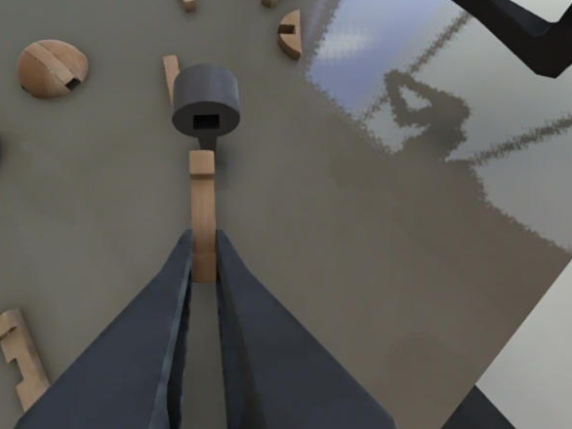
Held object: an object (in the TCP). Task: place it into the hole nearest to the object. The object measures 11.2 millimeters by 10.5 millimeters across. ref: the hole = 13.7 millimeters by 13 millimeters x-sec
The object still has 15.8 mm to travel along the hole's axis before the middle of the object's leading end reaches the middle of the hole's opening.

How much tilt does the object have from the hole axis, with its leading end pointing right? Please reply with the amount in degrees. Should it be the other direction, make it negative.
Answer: 0

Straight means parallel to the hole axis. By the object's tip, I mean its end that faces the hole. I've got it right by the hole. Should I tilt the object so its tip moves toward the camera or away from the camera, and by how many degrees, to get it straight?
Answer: Tip away from the camera, 14°

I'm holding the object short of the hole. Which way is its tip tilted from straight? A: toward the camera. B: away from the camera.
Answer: A

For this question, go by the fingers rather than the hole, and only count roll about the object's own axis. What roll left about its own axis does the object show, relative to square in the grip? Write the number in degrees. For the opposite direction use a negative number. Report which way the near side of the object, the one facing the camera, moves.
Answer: 0

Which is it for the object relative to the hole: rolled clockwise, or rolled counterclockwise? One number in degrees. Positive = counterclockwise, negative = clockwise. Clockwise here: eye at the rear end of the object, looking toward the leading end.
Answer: -3

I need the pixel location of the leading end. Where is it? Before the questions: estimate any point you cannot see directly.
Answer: [201, 150]

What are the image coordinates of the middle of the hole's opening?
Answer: [206, 122]

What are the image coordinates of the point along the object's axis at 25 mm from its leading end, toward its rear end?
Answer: [202, 203]

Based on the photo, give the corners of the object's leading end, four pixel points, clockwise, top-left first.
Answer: [189, 148], [213, 147], [212, 152], [190, 153]

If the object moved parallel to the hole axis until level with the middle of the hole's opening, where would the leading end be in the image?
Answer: [201, 122]

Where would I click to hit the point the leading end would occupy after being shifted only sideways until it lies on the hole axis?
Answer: [206, 150]
